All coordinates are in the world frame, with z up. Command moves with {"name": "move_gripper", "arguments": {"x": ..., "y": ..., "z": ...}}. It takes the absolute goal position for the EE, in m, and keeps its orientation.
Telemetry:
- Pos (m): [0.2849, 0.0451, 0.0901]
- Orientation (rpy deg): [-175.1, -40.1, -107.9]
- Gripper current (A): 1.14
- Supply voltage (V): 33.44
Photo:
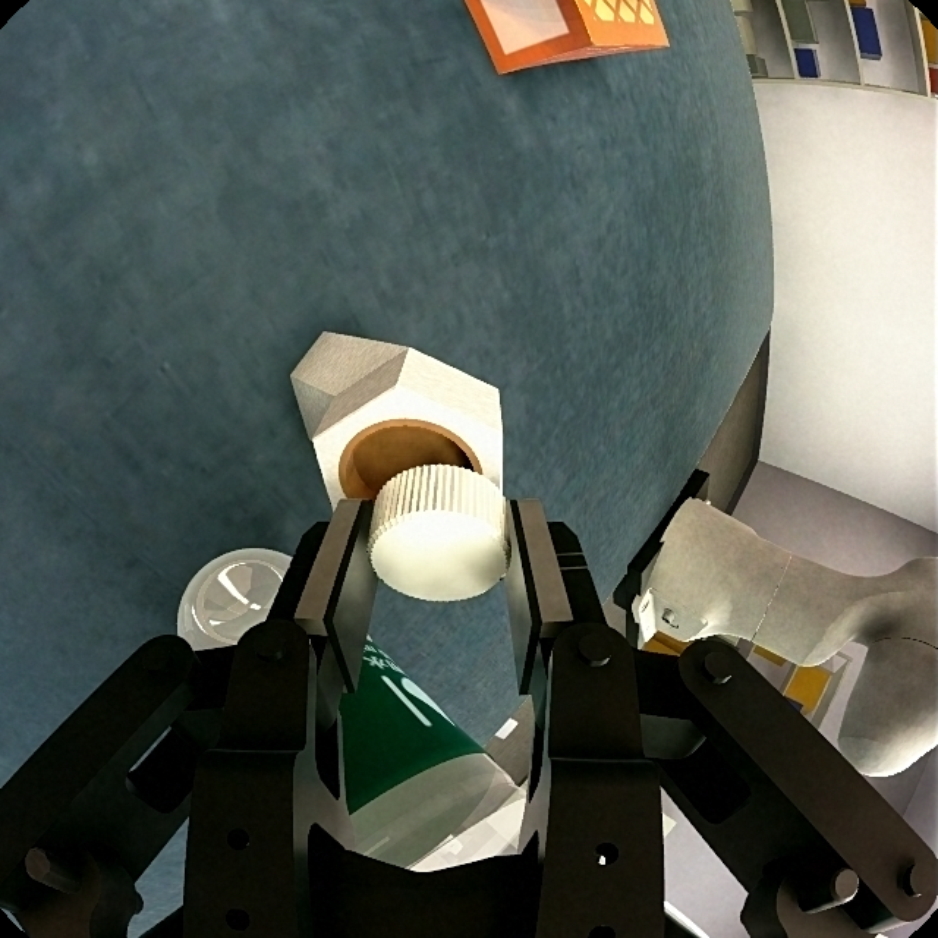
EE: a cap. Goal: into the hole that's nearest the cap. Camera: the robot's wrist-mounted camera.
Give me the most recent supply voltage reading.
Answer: 33.44 V
